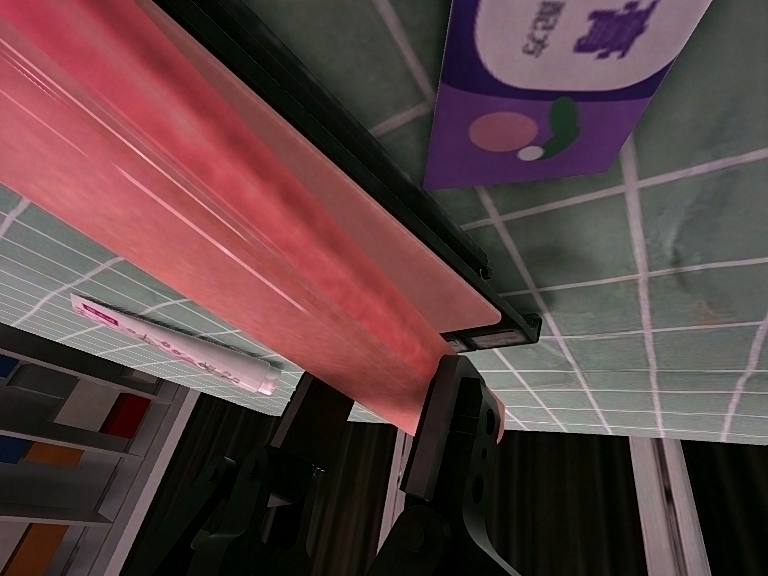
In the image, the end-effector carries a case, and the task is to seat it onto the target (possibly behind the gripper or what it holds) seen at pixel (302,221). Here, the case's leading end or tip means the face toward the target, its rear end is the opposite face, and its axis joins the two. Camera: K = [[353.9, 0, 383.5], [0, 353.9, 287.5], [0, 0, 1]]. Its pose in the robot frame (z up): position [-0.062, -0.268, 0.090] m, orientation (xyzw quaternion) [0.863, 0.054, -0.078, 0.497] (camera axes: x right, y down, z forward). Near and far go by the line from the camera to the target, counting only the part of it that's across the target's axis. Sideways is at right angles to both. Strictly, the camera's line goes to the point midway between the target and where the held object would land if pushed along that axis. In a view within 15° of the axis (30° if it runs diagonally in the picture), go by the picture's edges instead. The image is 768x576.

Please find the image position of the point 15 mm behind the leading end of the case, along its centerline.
(290, 327)

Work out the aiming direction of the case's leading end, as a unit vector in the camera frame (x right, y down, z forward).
[0.29, -0.82, 0.49]

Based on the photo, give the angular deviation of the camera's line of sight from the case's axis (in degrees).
64°

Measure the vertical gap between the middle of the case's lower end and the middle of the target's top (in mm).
24 mm

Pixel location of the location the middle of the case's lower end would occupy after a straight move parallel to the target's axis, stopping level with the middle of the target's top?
(336, 211)

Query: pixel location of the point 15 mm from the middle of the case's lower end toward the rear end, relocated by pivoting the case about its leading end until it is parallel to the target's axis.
(296, 328)

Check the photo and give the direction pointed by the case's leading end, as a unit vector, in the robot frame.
[0.11, 0.00, -0.99]

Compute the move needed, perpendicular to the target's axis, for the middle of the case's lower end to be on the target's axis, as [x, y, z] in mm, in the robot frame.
[-11.9, -7.4, 0.0]

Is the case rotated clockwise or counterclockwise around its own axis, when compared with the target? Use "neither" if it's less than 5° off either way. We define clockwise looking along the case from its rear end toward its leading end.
Clockwise

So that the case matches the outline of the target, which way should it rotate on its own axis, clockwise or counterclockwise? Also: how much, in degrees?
Counterclockwise, 10°

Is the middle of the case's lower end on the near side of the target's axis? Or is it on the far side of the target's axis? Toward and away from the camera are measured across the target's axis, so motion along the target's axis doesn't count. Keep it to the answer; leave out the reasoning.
Near side

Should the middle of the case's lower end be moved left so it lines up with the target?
Yes

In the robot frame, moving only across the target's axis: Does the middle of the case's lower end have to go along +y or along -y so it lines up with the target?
-y

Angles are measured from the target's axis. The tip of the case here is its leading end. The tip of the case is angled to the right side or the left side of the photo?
It is angled to the right side.

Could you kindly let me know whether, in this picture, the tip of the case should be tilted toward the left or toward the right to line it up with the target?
The tip should be tilted toward the left.

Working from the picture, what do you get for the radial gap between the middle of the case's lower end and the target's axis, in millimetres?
14 mm
